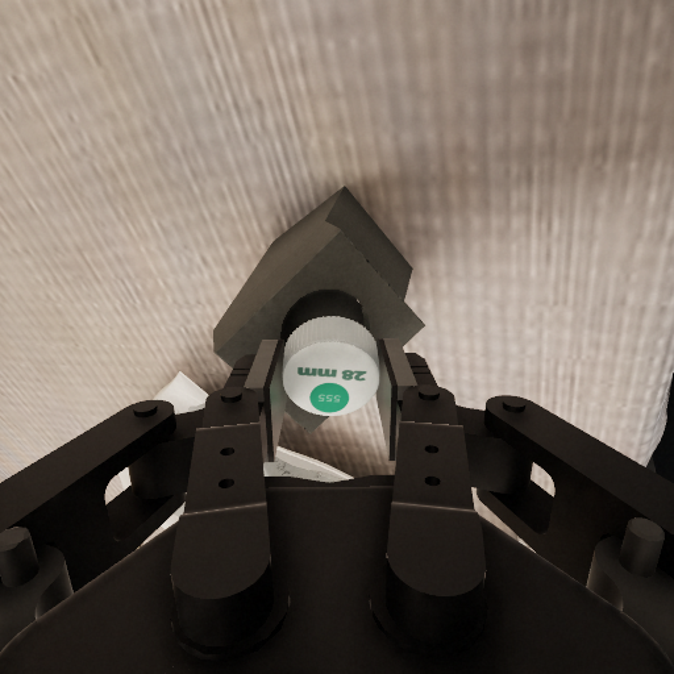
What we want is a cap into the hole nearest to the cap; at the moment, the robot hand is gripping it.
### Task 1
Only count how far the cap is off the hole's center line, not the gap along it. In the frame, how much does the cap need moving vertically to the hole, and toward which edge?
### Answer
2.3 mm, toward the top edge

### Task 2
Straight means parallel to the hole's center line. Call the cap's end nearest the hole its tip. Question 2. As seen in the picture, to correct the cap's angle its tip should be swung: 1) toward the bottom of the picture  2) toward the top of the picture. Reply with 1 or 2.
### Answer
1

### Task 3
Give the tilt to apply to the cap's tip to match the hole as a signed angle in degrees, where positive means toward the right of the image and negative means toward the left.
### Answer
-12°

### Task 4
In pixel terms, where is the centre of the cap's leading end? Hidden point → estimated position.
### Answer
(331, 355)

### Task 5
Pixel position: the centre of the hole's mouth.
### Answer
(326, 333)

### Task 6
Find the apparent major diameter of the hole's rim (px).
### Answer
91 px

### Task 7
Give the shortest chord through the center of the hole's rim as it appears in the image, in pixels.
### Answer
84 px

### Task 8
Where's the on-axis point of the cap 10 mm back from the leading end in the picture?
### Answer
(331, 374)

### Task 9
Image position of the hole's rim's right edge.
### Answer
(370, 330)

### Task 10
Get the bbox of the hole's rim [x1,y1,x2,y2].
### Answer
[280, 289, 369, 375]

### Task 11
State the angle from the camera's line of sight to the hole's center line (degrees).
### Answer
23°

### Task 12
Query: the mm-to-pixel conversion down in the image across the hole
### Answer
2.7

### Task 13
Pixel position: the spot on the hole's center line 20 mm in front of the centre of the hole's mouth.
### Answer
(339, 353)

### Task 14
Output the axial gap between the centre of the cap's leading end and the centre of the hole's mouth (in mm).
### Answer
15.2 mm

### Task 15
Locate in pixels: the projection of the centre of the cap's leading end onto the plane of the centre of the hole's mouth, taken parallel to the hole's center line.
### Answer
(321, 340)

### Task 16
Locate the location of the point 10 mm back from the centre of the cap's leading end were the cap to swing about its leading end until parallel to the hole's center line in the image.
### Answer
(338, 367)
